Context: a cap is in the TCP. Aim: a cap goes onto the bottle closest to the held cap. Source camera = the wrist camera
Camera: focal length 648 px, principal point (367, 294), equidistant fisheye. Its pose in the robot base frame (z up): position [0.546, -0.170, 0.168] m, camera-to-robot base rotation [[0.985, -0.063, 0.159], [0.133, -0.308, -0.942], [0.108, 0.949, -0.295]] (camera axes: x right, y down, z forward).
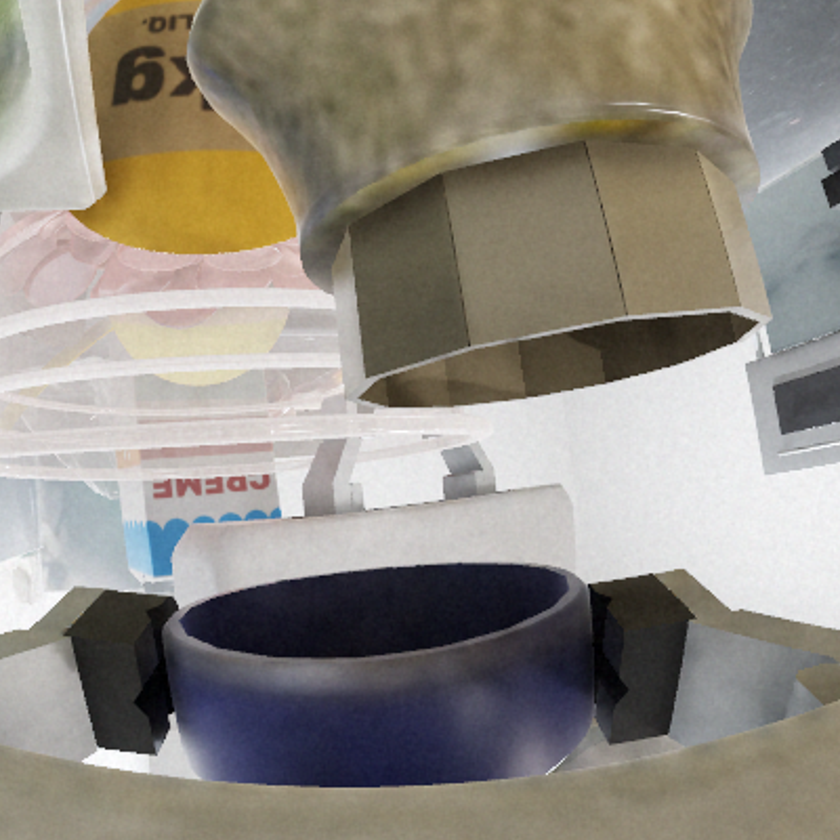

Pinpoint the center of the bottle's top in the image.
(560, 371)

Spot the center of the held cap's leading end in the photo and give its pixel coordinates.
(374, 600)

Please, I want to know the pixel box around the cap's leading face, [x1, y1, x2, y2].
[162, 560, 588, 665]

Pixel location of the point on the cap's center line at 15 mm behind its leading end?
(385, 700)

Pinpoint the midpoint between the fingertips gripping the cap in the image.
(380, 638)

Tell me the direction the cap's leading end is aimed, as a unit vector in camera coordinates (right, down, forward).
[-0.10, -0.96, 0.25]

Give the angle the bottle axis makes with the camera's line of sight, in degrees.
82

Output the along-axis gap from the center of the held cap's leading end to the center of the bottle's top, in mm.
26.1

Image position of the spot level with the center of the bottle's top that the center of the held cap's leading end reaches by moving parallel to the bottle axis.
(353, 414)

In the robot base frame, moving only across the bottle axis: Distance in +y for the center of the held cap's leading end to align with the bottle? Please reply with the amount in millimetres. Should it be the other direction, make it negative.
19.8

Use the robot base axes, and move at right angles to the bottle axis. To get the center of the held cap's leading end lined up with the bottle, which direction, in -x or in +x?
+x

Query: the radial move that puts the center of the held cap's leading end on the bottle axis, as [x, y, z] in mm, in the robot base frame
[22.3, 19.8, 0.0]

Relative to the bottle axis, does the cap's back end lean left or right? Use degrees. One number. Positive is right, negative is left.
-1

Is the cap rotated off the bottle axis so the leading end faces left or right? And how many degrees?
1° right

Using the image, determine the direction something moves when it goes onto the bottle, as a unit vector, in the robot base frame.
[0.00, 0.00, -1.00]

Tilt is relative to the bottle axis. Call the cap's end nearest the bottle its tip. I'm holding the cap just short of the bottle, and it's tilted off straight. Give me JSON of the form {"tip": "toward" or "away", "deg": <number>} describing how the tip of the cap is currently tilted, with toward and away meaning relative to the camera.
{"tip": "toward", "deg": 2}

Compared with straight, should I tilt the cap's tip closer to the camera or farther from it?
Farther from the camera.

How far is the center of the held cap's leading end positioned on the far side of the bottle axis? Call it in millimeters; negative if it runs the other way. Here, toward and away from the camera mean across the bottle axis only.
13.0

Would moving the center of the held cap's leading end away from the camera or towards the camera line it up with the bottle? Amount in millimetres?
13.0 mm towards
